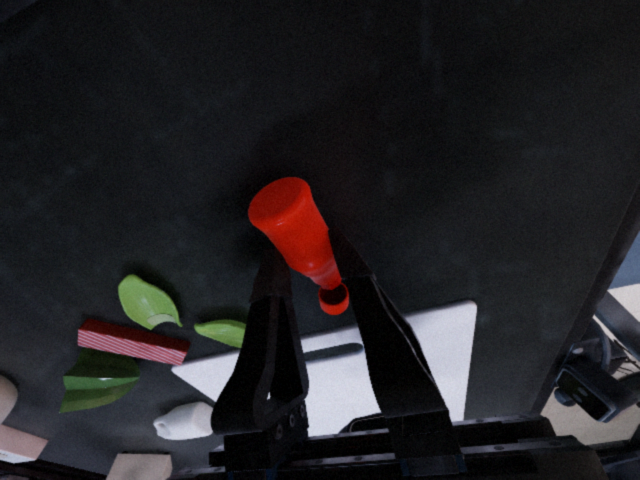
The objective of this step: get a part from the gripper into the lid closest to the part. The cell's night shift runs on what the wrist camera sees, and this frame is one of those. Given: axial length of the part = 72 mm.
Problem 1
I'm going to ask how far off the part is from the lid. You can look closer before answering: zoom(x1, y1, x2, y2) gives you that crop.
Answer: zoom(270, 210, 400, 340)
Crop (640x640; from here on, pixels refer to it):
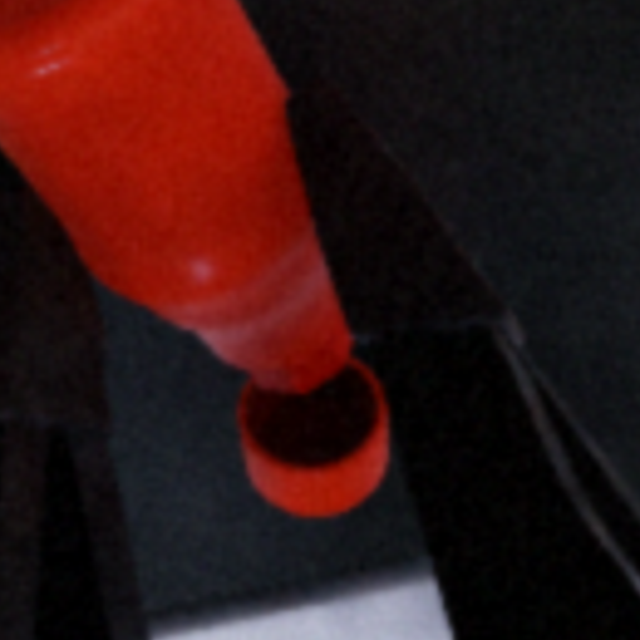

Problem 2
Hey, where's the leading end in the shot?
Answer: [298, 340]

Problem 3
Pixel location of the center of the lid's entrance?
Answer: [311, 407]

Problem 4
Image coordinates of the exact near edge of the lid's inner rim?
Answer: [317, 463]

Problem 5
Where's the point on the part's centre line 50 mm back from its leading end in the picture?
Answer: [131, 90]

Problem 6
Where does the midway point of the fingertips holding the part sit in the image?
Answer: [169, 140]

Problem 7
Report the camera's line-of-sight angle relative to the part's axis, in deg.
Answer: 36.9°

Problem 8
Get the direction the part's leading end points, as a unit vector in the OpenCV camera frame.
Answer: [0.37, 0.61, 0.70]

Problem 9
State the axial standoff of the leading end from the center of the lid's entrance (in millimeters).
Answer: 13 mm

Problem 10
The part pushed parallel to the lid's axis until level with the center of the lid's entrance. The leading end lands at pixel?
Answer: [305, 399]

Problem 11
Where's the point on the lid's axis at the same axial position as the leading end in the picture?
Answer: [304, 349]

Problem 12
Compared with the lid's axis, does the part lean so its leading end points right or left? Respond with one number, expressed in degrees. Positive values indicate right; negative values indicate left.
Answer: 16.2

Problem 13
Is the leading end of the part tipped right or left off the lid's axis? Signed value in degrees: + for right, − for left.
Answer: 16.2

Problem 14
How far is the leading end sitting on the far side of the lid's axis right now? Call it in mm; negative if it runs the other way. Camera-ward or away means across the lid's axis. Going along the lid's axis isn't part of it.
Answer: 1

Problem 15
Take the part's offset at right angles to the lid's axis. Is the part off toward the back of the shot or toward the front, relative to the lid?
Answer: Toward the back

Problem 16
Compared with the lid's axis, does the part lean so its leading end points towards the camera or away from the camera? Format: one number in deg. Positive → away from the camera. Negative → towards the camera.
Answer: 3.1

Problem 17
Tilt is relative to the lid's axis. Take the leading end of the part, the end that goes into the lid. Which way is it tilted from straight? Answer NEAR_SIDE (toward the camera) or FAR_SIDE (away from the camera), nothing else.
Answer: FAR_SIDE
